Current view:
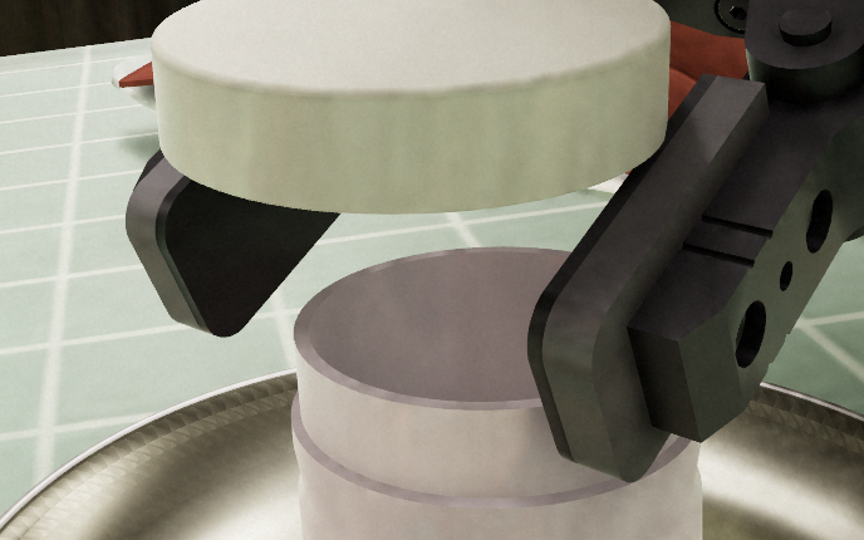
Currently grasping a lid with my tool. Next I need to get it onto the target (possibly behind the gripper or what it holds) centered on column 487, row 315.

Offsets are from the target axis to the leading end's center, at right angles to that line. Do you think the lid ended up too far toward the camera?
Yes
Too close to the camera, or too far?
Too close.
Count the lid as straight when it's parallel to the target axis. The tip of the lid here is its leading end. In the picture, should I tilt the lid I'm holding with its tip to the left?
No
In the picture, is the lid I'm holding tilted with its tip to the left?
Yes
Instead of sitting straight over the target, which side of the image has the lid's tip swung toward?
Left
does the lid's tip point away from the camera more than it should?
yes
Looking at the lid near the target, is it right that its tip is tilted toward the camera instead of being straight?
No
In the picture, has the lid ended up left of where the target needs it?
Yes
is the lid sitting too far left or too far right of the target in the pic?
too far left
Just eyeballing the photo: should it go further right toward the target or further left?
It should go further right.
